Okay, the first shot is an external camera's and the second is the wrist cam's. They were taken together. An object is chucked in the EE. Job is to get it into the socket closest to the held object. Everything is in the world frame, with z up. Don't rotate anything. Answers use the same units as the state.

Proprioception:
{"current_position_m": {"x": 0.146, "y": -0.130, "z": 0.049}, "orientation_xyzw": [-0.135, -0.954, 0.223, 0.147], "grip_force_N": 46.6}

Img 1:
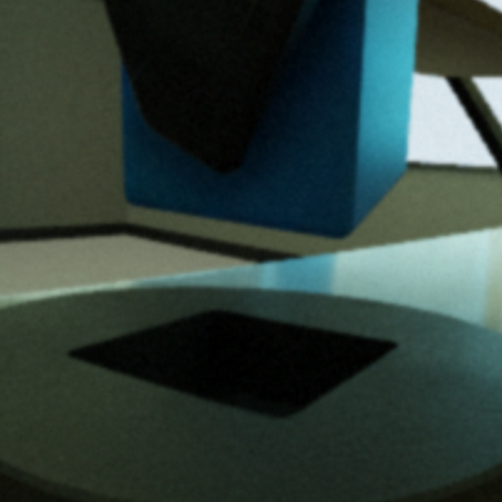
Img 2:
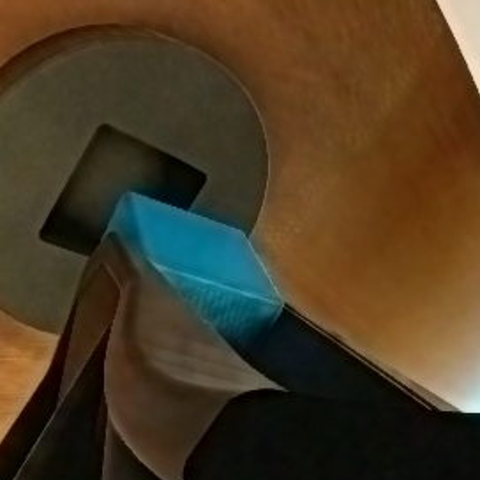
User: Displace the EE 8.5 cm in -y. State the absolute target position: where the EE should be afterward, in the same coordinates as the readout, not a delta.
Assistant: {"x": 0.146, "y": -0.215, "z": 0.049}
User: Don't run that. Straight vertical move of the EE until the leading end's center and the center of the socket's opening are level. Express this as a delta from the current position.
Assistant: {"x": 0.000, "y": 0.000, "z": -0.022}
